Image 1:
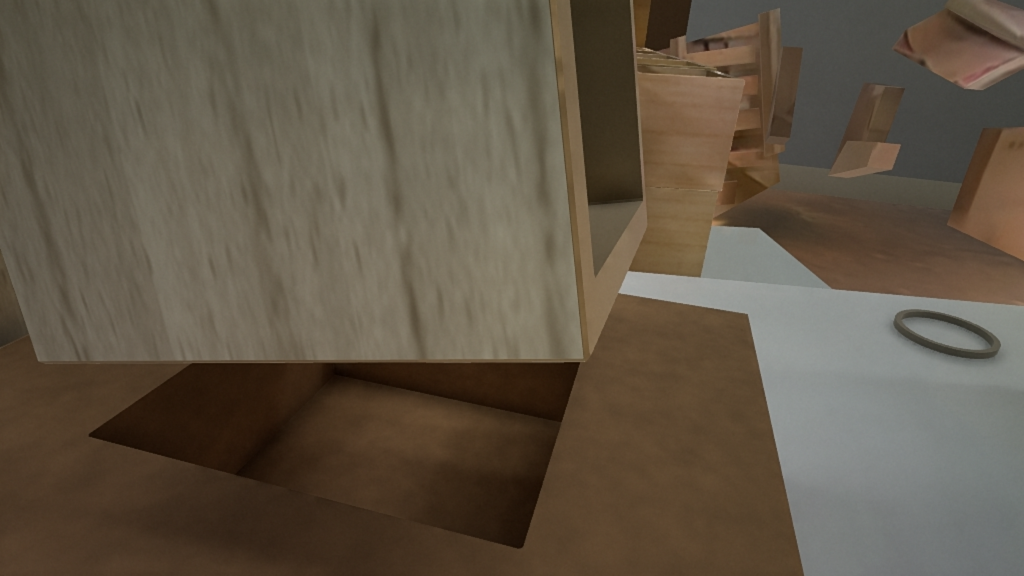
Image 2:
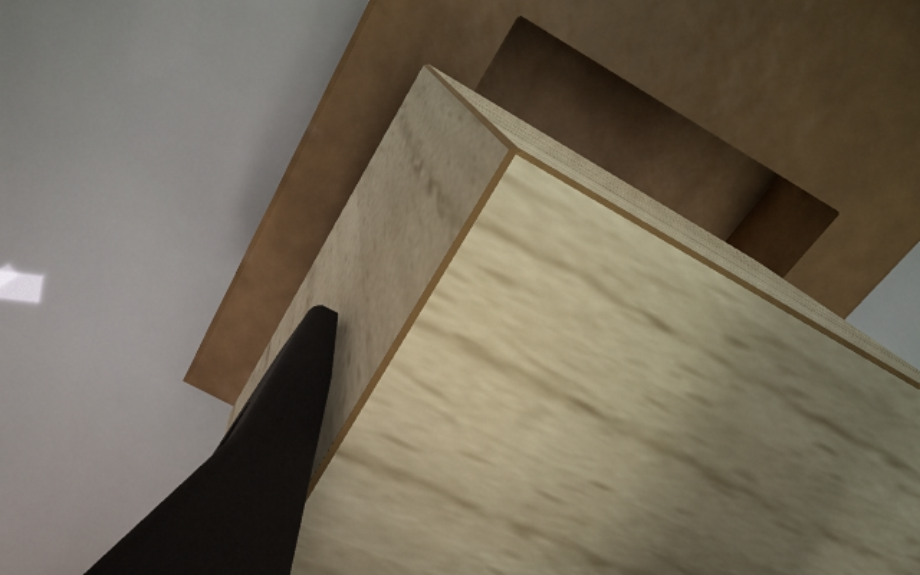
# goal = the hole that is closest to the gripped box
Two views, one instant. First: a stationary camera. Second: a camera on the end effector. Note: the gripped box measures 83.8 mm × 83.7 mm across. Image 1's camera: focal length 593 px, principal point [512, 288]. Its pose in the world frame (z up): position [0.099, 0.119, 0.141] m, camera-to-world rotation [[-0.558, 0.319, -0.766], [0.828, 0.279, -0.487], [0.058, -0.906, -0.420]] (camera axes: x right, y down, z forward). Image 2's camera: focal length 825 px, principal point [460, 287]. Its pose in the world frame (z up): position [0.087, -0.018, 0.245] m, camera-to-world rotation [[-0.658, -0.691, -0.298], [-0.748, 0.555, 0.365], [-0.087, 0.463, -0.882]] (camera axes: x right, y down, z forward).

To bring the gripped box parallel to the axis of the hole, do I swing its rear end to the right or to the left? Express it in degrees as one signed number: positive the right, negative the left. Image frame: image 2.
-13
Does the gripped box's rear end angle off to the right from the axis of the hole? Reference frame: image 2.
Yes
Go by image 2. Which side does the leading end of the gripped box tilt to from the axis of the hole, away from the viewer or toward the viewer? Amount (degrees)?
Away, 7 degrees
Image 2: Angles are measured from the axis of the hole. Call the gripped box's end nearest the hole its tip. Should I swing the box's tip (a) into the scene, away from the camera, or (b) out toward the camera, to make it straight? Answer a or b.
b
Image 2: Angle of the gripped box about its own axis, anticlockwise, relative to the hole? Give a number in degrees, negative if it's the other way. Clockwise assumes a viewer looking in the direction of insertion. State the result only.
-1
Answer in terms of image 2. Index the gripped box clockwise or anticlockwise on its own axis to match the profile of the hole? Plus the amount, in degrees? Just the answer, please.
Anticlockwise, 1 degree
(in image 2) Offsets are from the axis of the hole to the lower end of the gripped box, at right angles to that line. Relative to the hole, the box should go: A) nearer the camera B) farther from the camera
A
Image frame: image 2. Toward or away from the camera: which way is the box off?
Away from the camera
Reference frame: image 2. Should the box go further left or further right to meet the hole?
right
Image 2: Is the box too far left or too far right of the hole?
left
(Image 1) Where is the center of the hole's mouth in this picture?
[392, 363]
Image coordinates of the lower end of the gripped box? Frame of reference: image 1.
[410, 281]
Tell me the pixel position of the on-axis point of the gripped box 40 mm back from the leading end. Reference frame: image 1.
[374, 62]
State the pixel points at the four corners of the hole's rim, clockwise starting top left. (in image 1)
[85, 435], [326, 270], [594, 316], [522, 549]
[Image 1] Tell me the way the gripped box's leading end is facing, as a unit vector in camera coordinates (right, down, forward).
[0.12, 0.96, 0.24]
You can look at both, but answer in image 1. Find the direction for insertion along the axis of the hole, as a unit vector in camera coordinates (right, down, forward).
[-0.06, 0.91, 0.42]
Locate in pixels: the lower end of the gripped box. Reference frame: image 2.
[496, 336]
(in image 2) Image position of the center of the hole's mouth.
[577, 266]
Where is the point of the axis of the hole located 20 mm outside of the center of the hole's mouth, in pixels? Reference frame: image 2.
[580, 305]
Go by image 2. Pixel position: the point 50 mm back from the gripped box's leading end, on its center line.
[552, 463]
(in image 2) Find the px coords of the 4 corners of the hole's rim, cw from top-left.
[518, 14], [840, 212], [622, 460], [343, 313]
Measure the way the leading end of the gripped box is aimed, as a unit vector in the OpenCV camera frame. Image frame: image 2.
[-0.14, -0.35, 0.93]
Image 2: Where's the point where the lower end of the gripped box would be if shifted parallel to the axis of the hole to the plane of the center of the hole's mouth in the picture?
[501, 274]
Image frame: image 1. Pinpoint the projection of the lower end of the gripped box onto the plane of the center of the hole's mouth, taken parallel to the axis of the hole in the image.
[412, 408]
